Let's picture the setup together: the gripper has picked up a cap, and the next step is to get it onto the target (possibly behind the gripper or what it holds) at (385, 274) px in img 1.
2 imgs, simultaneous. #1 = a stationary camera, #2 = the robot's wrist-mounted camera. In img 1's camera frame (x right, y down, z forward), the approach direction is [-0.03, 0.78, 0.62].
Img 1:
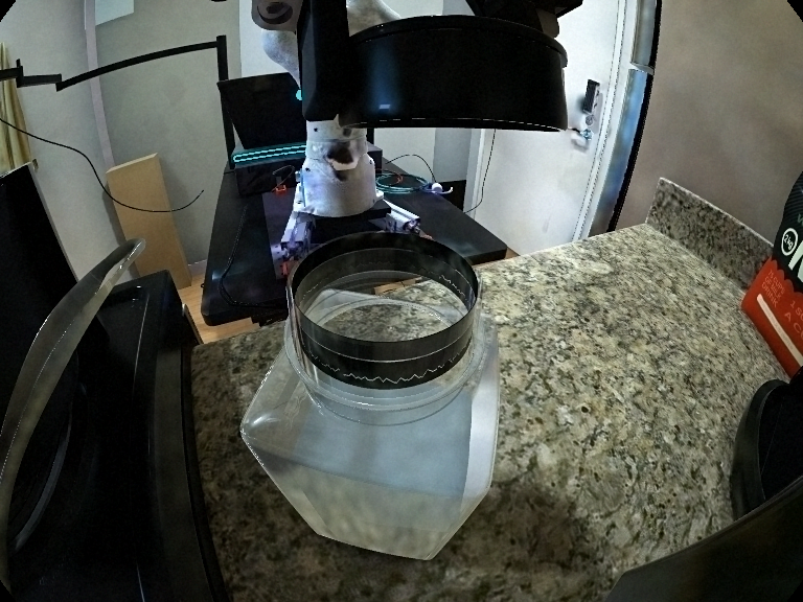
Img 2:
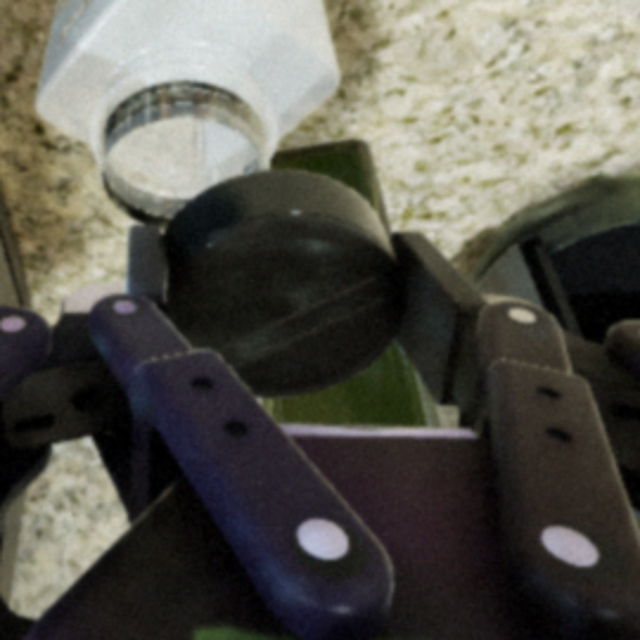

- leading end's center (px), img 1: [453, 124]
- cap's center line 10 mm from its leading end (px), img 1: [452, 85]
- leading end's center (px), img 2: [269, 262]
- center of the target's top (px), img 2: [182, 179]
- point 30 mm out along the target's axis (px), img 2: [182, 264]
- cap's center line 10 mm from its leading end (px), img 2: [274, 291]
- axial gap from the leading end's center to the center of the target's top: 34.5 mm
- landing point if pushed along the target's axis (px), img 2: [259, 161]
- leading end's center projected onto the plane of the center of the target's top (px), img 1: [441, 245]

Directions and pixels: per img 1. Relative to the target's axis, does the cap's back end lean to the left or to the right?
left

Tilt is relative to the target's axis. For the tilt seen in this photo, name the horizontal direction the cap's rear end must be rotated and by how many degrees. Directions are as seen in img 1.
Right, 4°

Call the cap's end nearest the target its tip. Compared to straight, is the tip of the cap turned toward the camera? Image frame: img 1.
Yes

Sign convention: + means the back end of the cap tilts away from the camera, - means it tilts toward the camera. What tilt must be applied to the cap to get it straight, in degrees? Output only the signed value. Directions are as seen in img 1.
-11

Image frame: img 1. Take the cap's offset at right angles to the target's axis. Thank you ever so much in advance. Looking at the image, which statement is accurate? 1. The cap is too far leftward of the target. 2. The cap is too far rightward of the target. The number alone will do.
2

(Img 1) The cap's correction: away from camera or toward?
Toward the camera.

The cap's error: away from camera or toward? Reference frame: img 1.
Away from the camera.

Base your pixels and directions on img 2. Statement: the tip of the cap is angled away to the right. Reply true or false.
false

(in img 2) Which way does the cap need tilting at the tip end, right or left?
Right
